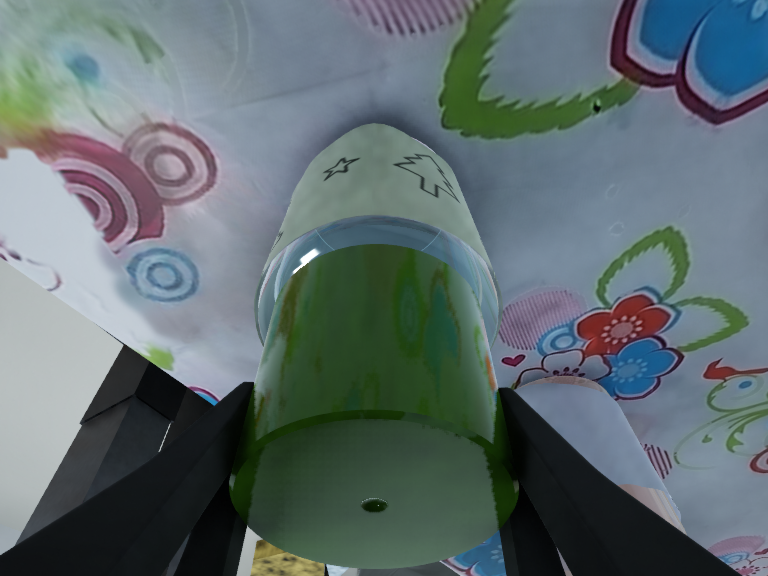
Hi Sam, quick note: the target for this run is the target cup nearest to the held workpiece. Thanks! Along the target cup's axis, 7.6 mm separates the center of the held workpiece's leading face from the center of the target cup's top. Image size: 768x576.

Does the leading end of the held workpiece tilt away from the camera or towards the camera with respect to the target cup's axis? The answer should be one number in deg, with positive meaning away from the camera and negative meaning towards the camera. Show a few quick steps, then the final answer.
Leading end at (377, 331)
30 mm back along its center line: (375, 433)
If it were straight, that would be at (377, 432)
The difference has a component of 0.9 px away from the camera
At about 3.08 px/mm, that's 0.9 / 3.08 = 0.3 mm
Its back end leans asin(0.3 / 30) = 1° that way, so its leading end points towards the camera
Final answer: -1
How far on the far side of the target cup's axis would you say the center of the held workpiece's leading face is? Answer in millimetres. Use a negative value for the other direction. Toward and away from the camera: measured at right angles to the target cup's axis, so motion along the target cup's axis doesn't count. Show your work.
Leading end at (377, 331), target cup at (378, 331)
Gap along the axis ≈ 7.6 mm
Pushed straight on, it lands at (377, 312)
Its miss has a component of 19.9 px towards the camera
Scale that way ≈ 2.85 px/mm
Offset = 19.9 / 2.85 = 7.0 mm
Final answer: -7.0
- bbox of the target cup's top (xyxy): [259, 231, 496, 408]
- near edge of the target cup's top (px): (378, 230)
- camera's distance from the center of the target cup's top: 13.8 cm
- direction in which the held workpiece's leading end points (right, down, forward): [0.00, -0.62, 0.79]
